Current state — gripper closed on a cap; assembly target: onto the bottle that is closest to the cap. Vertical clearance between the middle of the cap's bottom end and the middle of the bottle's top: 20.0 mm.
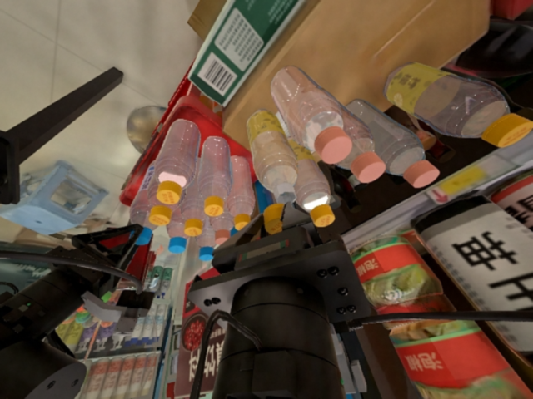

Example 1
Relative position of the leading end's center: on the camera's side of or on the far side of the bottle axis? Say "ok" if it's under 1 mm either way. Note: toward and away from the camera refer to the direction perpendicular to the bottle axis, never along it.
Camera's side
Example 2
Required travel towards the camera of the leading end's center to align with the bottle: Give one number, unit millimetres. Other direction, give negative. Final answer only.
-3.8
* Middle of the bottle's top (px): [286, 198]
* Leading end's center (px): [277, 213]
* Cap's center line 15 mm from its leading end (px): [279, 224]
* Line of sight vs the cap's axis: 49.8°
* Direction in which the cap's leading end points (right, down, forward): [-0.06, -0.70, 0.71]
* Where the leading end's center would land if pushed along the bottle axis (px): [274, 200]
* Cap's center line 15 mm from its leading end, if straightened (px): [280, 224]
